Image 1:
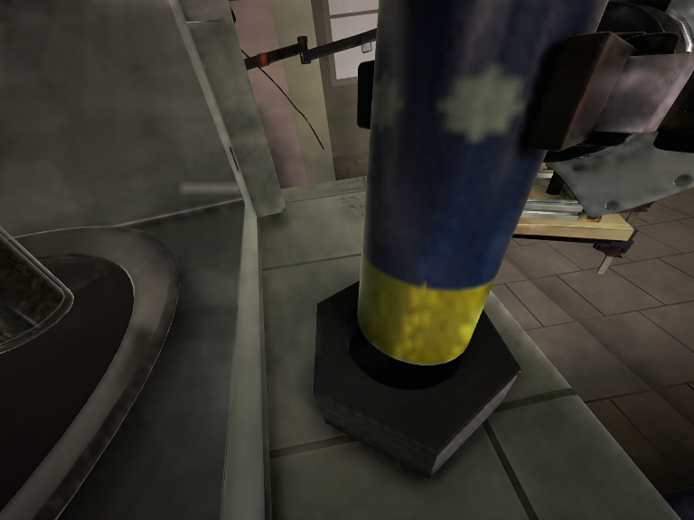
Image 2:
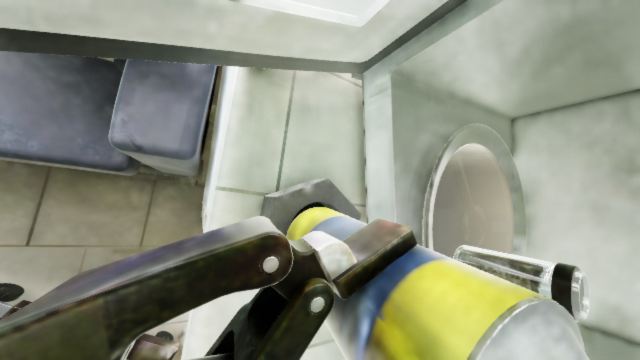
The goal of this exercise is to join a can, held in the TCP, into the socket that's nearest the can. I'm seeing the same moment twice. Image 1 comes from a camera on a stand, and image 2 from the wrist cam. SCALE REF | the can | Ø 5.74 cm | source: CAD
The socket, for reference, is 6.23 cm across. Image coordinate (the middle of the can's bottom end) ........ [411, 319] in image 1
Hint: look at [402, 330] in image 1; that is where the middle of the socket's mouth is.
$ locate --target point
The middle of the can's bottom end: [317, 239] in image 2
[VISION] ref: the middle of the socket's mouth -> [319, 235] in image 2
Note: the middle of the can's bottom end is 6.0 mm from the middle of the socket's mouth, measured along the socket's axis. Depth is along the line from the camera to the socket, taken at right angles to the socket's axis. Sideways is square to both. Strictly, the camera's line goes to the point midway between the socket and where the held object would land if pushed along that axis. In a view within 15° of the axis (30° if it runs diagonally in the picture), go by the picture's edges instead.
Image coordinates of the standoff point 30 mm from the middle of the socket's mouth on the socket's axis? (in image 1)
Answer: [404, 291]
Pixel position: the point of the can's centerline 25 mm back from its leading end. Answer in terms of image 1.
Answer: [419, 280]
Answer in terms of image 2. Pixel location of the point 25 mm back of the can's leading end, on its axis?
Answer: [328, 248]
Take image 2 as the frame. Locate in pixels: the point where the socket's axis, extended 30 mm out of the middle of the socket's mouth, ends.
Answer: [338, 242]
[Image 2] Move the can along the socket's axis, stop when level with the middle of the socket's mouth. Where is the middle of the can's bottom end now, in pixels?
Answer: [314, 237]
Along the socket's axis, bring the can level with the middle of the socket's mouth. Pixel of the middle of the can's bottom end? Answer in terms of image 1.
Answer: [410, 326]
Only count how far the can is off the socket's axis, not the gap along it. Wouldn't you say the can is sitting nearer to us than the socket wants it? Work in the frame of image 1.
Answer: No
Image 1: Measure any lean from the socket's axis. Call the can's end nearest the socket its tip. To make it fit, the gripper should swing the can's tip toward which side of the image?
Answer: Right
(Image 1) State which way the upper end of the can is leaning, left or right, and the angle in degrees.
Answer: Right, 5.9 degrees
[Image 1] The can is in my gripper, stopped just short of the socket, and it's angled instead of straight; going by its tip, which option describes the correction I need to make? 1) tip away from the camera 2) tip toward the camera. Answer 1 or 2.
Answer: 1
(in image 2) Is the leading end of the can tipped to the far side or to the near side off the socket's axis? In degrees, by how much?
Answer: far side, 6.7°
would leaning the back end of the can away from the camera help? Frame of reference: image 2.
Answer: yes
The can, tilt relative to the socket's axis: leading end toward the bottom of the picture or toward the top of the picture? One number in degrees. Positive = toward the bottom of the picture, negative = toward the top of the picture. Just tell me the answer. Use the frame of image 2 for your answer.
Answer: -8.3
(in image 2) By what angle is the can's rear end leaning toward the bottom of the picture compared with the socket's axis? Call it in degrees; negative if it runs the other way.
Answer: +8.3
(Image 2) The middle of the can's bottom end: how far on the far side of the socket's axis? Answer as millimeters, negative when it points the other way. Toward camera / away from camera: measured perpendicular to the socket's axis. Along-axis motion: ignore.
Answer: -4.4
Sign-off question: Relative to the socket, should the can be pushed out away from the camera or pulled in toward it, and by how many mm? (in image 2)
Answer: Out away from the camera, 4.4 mm
